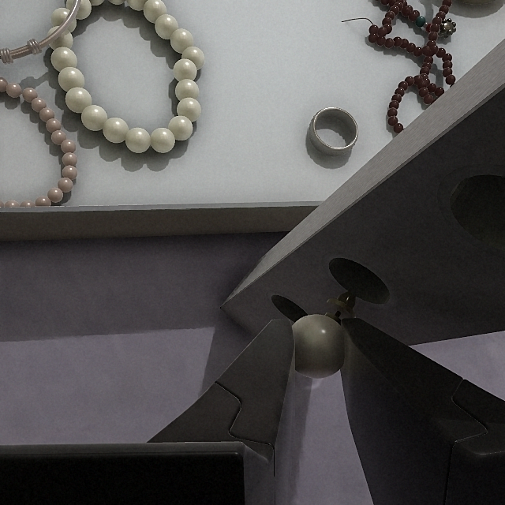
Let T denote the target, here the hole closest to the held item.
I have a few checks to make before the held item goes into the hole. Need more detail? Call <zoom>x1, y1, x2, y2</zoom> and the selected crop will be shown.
<zoom>240, 230, 430, 420</zoom>
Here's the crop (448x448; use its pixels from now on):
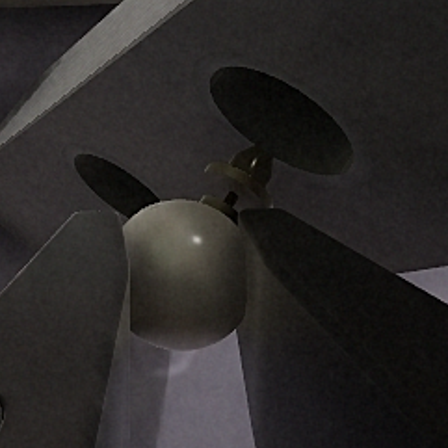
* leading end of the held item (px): (262, 152)
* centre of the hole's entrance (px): (279, 122)
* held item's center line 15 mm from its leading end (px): (174, 283)
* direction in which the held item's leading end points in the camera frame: [0.58, -0.73, 0.35]
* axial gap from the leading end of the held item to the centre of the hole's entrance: 3.5 mm
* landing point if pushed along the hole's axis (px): (282, 123)
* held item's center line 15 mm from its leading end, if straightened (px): (173, 283)
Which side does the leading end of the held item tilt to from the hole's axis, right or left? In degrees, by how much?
0°
